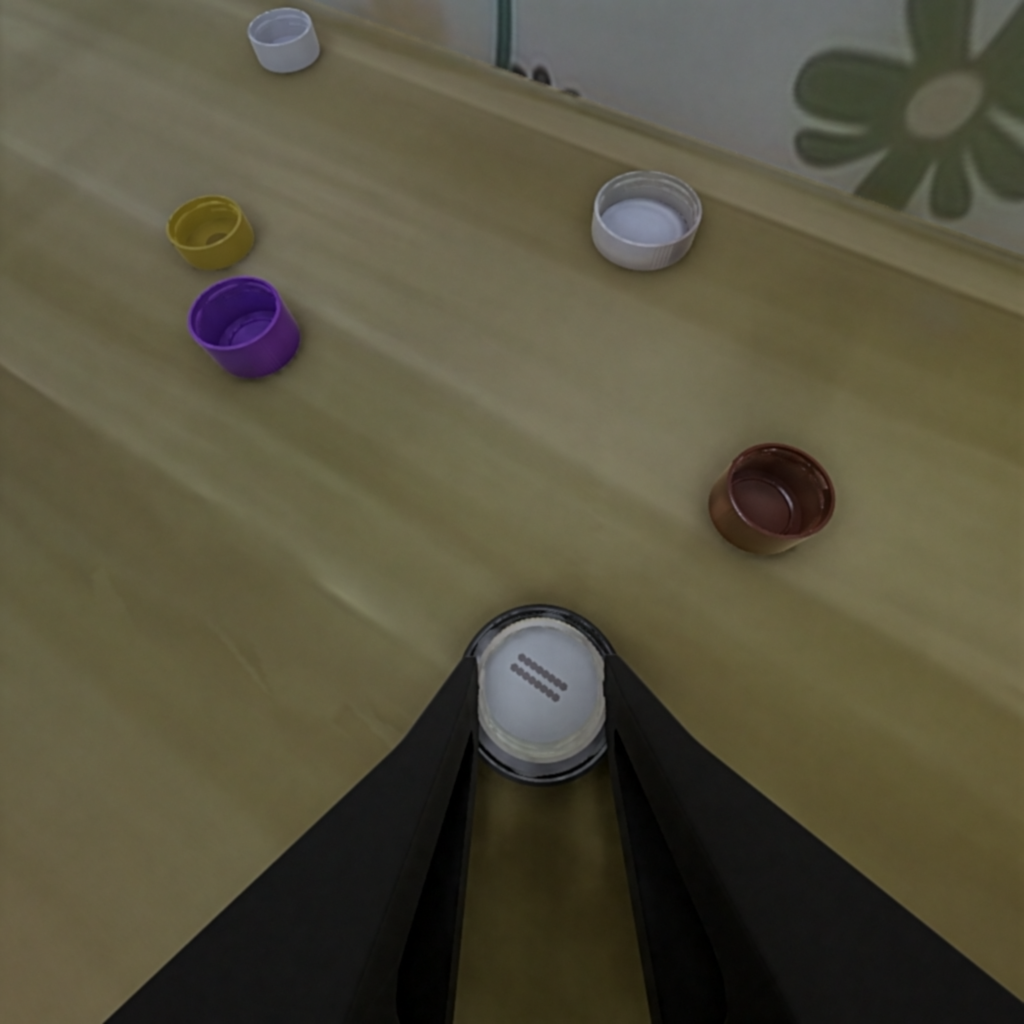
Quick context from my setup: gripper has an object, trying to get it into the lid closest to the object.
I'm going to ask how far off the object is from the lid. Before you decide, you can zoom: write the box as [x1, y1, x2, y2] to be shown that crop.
[380, 490, 690, 800]
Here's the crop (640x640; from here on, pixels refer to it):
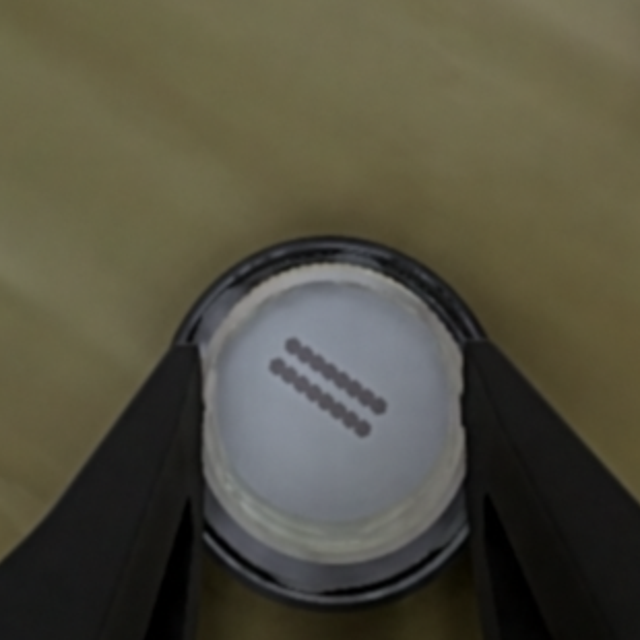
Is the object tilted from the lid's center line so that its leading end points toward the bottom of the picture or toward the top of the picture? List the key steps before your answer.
Leading end at [330, 393]
10 mm back along its center line: [332, 411]
If it were straight, that would be at [333, 391]
The difference has a component of 20.9 px toward the bottom of the picture
At about 9.84 px/mm, that's 20.9 / 9.84 = 2.1 mm
Its tail end leans asin(2.1 / 10) = 12° that way, so its leading end points toward the top of the picture
Answer: Up
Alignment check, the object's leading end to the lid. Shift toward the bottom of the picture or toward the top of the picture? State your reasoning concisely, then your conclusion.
Leading end at [330, 393], lid at [331, 412]
Gap along the axis ≈ 5.4 mm
Pushed straight in, it lands at [329, 394]
Its miss has a component of 18.3 px toward the top of the picture
Scale that way ≈ 8.69 px/mm
Offset = 18.3 / 8.69 = 2.1 mm
Answer: Down
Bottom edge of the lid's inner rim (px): [334, 603]
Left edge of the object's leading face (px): [202, 393]
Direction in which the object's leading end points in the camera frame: [0.04, 0.14, 0.99]
